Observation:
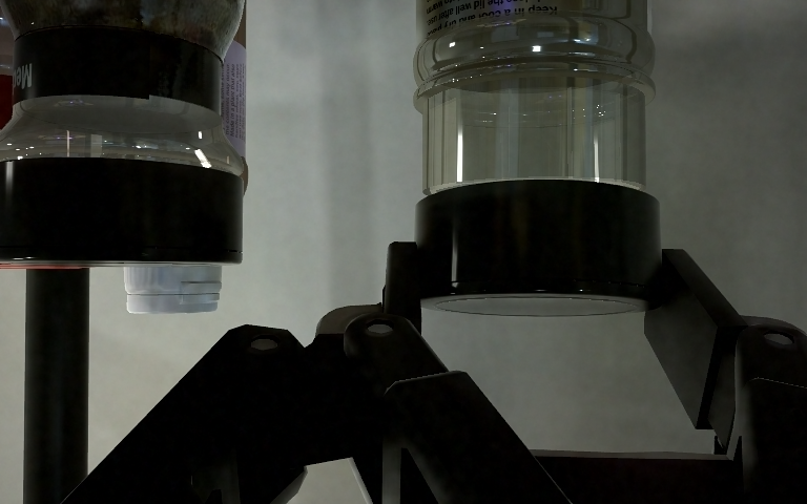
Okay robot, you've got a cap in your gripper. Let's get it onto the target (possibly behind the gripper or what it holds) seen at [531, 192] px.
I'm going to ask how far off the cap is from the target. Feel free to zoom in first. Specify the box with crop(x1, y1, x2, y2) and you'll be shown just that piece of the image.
crop(310, 0, 780, 470)
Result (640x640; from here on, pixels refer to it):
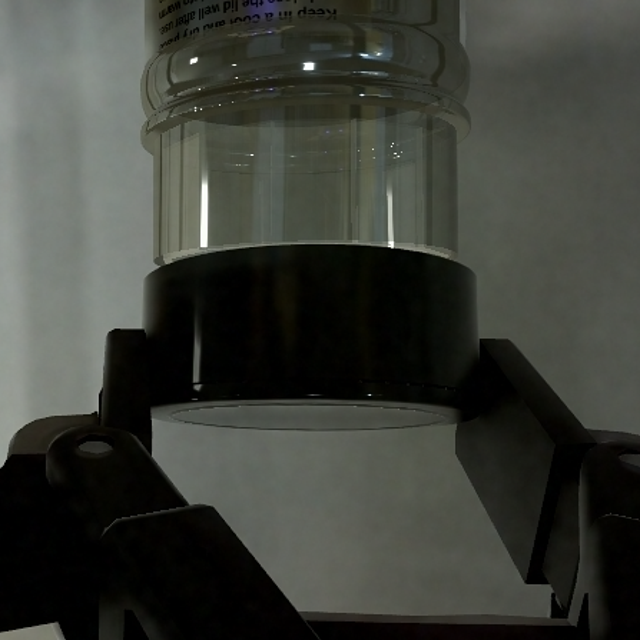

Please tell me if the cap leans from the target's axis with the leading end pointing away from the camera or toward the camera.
Away

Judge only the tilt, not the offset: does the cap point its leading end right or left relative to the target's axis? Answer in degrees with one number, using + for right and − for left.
0.1

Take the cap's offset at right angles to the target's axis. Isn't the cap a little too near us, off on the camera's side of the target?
Yes

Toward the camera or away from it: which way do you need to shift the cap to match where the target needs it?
Away

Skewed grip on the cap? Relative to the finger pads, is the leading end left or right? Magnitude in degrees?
0.2° left

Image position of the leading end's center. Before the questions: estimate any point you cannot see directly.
(305, 285)

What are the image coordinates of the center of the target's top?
(302, 261)

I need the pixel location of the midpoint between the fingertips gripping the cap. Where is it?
(300, 383)

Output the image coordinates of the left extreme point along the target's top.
(161, 264)

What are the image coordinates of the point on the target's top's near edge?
(301, 242)

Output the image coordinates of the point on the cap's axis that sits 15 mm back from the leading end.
(305, 375)

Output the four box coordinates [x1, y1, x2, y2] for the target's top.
[161, 242, 450, 276]

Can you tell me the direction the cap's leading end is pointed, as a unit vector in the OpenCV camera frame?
[0.03, -0.99, 0.17]

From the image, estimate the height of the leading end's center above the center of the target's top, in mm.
4.5

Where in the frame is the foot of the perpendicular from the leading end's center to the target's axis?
(302, 288)

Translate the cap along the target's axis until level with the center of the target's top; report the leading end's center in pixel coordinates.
(305, 258)
